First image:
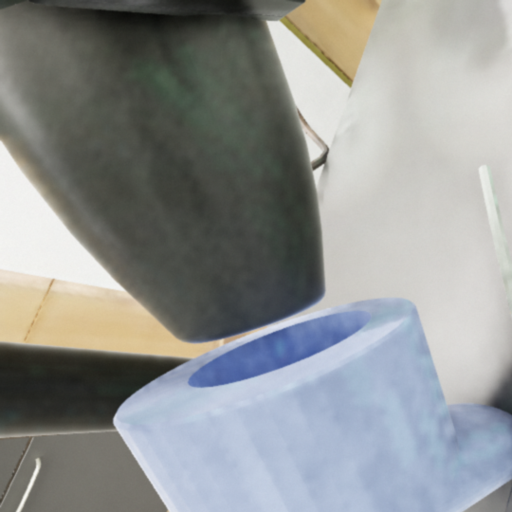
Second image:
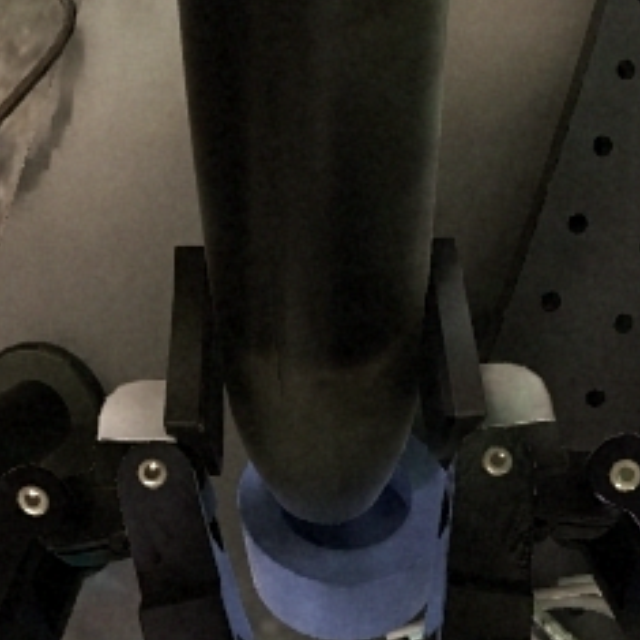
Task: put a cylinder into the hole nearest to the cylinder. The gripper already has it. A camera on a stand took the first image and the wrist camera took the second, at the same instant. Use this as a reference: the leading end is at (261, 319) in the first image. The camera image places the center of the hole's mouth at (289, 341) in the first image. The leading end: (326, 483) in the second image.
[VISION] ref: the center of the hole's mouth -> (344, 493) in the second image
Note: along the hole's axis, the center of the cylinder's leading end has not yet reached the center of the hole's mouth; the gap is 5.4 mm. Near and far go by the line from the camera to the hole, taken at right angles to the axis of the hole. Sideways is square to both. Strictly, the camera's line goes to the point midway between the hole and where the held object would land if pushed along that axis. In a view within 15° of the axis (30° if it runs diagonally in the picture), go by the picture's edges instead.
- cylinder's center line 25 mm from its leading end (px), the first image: (204, 189)
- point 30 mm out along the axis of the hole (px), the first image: (221, 186)
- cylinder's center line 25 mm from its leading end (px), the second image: (324, 417)
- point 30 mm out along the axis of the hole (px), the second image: (344, 417)
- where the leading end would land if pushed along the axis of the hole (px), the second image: (327, 495)
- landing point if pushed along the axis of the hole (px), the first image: (273, 344)
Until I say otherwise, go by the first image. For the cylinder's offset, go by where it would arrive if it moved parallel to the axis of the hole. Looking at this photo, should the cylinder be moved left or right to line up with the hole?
It should be moved right.
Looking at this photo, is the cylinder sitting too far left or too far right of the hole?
It's sitting too far left.
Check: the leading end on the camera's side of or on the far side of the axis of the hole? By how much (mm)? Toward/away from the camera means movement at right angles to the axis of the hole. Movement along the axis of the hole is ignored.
3 mm to the far side
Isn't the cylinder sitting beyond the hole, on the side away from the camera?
Yes
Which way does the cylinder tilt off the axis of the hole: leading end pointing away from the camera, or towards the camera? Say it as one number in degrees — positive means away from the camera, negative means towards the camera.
-1
